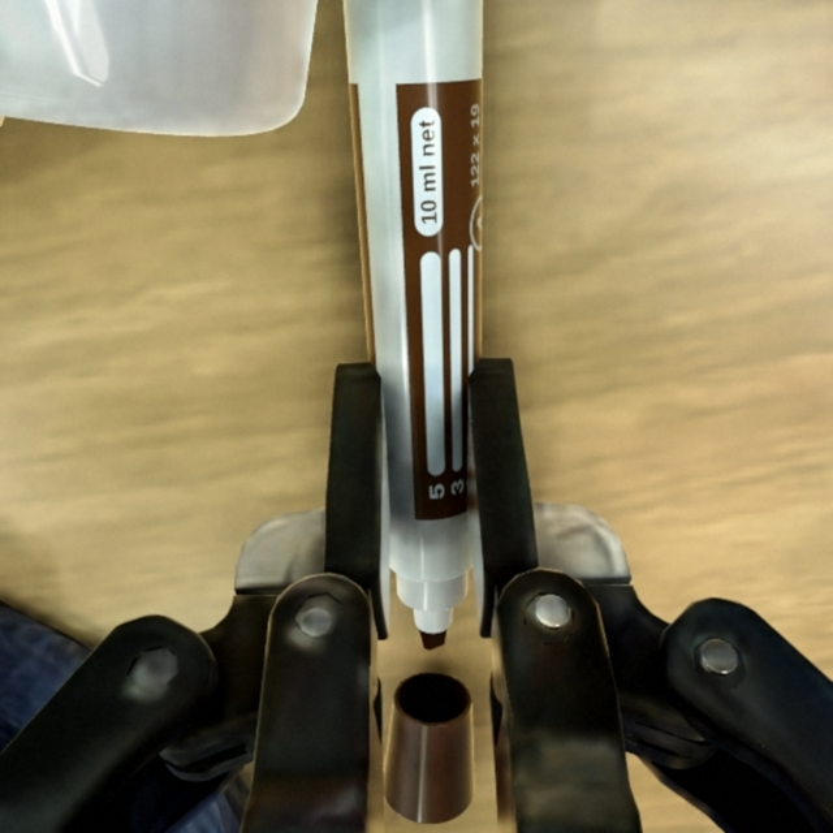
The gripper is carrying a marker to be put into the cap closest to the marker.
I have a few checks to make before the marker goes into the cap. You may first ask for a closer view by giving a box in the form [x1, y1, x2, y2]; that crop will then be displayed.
[290, 490, 590, 790]
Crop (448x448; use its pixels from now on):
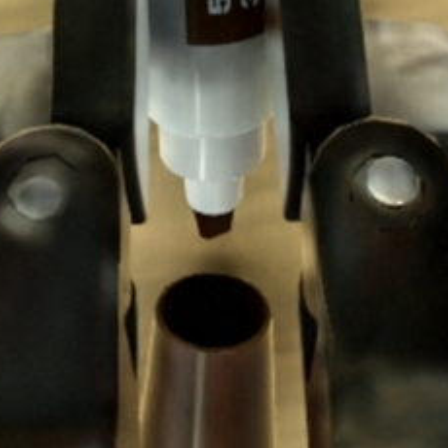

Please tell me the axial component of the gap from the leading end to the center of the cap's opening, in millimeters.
14.7 mm

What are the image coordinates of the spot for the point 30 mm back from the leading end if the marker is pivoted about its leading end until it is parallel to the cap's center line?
x=228, y=22

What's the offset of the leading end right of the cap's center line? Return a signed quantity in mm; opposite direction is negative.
0.2

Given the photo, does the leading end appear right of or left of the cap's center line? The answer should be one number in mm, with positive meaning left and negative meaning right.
-0.2

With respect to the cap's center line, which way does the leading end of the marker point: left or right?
right

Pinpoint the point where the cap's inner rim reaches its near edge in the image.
x=211, y=348

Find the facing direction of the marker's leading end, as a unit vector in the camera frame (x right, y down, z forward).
[0.03, 0.91, 0.41]

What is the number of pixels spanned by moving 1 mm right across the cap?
7.7

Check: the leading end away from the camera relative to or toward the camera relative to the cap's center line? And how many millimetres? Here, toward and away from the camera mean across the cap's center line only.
toward, 4.1 mm

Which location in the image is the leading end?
x=218, y=237

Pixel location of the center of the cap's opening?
x=213, y=309

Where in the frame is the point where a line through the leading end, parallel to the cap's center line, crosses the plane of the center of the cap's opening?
x=213, y=331

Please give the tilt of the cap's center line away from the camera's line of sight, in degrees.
49°
